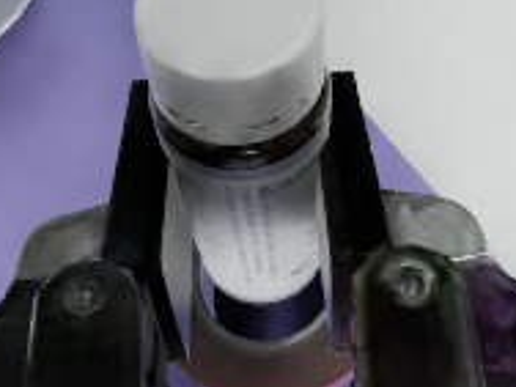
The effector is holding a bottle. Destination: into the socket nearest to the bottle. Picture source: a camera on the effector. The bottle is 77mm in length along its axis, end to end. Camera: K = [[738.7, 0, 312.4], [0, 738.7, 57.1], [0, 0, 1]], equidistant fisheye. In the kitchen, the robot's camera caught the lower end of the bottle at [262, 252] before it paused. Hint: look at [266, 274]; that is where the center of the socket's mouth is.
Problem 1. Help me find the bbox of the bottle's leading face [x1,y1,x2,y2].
[204, 199, 321, 307]
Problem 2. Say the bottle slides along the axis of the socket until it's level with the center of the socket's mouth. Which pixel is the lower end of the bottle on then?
[263, 254]
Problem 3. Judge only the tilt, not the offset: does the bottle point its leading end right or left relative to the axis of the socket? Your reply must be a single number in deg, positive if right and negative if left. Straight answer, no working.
-1.0
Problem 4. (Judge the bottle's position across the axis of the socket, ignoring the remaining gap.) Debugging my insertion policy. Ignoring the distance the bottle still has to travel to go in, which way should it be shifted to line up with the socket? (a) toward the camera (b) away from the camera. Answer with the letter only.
a
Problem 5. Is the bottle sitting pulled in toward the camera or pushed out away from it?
Pushed out away from the camera, 4.4 mm.
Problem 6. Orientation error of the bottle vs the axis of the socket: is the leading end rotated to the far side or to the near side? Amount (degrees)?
near side, 4.7 degrees
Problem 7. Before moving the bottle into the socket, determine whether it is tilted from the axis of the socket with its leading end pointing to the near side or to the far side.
near side
